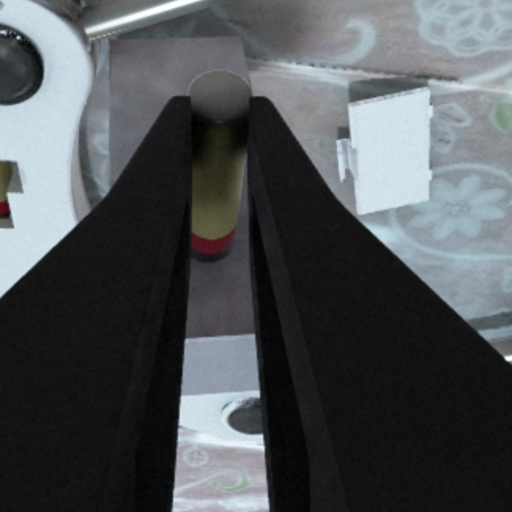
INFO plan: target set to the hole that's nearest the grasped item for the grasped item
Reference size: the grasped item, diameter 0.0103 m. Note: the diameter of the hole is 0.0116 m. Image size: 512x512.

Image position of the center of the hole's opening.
(206, 237)
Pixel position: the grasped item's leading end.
(209, 233)
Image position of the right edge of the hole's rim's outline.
(235, 240)
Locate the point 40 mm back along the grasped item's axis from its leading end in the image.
(219, 110)
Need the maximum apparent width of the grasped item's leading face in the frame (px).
48 px
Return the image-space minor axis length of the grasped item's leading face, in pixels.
45 px
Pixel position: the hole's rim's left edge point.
(178, 234)
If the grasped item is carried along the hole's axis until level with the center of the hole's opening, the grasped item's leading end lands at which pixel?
(207, 247)
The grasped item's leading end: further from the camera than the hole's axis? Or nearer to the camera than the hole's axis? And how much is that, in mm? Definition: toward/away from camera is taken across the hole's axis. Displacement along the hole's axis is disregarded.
Nearer, 2 mm
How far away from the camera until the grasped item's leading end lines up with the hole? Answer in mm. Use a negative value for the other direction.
2
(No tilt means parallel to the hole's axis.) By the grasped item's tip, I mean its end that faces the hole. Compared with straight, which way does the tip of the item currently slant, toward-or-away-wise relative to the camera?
Away from the camera
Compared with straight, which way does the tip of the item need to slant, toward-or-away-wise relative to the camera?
Toward the camera
